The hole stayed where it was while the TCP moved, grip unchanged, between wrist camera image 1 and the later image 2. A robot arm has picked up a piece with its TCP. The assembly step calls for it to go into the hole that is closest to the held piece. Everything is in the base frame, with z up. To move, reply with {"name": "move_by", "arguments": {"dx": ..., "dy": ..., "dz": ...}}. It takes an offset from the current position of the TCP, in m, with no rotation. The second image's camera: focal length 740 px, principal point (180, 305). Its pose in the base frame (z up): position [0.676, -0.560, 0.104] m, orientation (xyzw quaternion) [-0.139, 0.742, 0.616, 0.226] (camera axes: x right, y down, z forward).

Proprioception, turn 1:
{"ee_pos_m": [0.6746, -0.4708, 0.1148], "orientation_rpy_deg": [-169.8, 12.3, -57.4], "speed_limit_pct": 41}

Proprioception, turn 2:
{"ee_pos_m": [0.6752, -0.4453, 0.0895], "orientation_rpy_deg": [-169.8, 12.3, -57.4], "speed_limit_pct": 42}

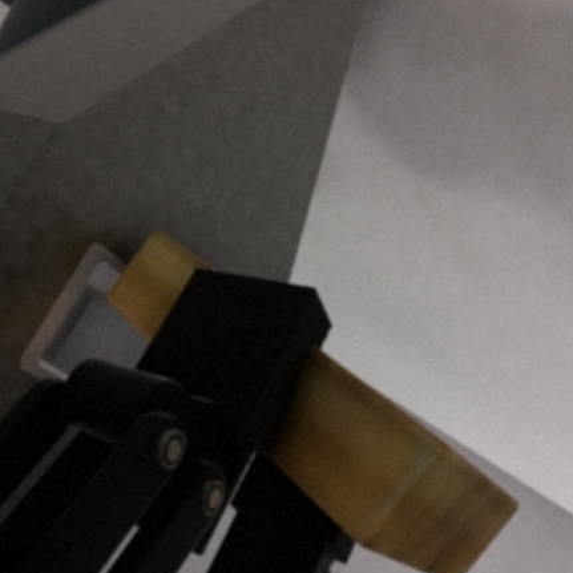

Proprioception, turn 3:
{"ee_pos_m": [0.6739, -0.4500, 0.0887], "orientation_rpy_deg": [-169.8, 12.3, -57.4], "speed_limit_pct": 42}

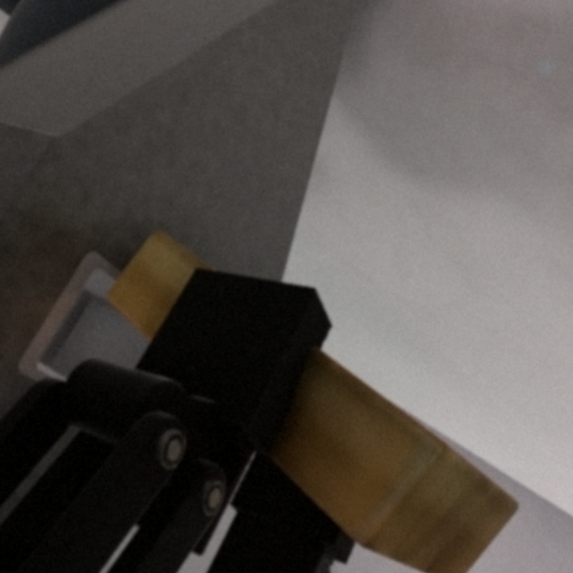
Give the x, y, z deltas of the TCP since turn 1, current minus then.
[-0.0007, 0.0208, -0.0261]
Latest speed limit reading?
42%
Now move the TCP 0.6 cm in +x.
{"name": "move_by", "arguments": {"dx": 0.0060, "dy": 0.0000, "dz": 0.0000}}
